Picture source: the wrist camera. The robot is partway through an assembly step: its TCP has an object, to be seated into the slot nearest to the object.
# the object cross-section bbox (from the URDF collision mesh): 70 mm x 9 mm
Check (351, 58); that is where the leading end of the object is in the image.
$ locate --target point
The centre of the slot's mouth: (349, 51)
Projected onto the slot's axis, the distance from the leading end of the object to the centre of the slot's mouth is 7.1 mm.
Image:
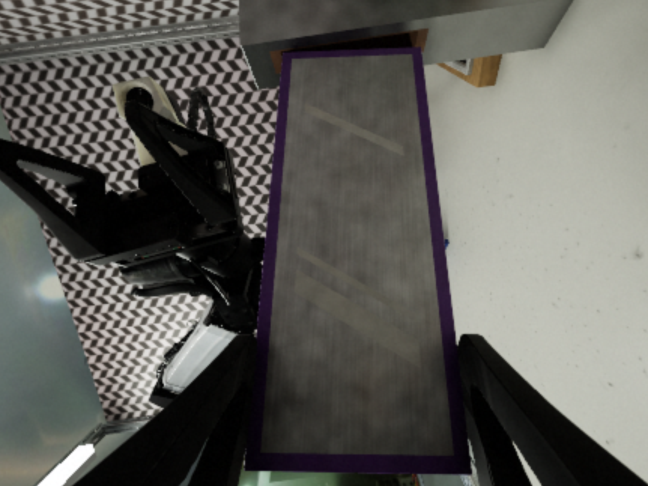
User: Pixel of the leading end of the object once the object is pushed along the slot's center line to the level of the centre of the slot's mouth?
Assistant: (349, 48)

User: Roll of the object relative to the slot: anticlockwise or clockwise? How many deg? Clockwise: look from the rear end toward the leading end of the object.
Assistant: 0.9 degrees clockwise

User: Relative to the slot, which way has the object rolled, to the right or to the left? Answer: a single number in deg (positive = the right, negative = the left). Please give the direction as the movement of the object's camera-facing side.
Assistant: +0.9

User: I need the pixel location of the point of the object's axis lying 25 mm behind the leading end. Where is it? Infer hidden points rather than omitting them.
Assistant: (351, 95)

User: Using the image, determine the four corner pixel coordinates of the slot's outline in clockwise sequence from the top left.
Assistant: (280, 51), (418, 31), (414, 52), (285, 71)

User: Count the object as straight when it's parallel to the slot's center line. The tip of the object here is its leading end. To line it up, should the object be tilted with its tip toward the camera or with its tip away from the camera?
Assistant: Tilt it 2.1° with its tip toward the camera.

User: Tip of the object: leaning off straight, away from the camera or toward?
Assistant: Away

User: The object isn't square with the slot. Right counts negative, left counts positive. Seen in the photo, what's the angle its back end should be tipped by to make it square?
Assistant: -7.0°

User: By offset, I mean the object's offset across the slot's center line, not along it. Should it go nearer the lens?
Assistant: No

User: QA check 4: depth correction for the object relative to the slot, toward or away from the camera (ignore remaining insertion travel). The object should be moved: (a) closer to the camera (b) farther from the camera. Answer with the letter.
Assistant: b
